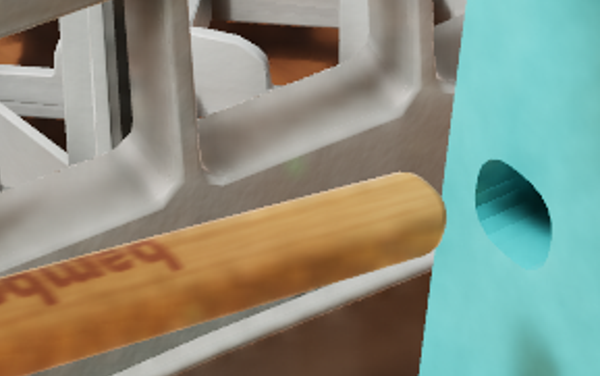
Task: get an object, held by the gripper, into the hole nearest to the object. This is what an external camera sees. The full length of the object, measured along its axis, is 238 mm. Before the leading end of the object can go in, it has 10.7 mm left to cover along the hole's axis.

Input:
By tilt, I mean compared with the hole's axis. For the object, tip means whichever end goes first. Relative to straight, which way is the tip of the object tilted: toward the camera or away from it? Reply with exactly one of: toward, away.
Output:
away
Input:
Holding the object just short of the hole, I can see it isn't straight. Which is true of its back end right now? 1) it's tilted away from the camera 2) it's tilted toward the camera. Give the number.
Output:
2
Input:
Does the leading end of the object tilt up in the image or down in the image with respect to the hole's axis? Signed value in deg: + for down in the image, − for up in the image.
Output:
6.0
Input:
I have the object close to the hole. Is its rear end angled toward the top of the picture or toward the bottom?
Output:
Top
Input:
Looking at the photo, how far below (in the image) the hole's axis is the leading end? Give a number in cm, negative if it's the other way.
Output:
-0.4
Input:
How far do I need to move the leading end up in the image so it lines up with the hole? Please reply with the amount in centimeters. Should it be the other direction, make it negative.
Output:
-0.4
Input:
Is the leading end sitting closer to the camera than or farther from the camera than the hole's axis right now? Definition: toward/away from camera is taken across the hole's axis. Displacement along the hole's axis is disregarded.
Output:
closer
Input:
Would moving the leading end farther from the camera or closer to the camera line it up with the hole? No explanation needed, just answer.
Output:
farther
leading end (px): (423, 210)
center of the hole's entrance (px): (512, 214)
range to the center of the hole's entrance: 27.1 cm
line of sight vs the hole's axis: 55.3°
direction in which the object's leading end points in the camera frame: [0.79, -0.20, 0.58]
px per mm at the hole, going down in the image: 11.1
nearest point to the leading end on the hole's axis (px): (421, 255)
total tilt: 9.4°
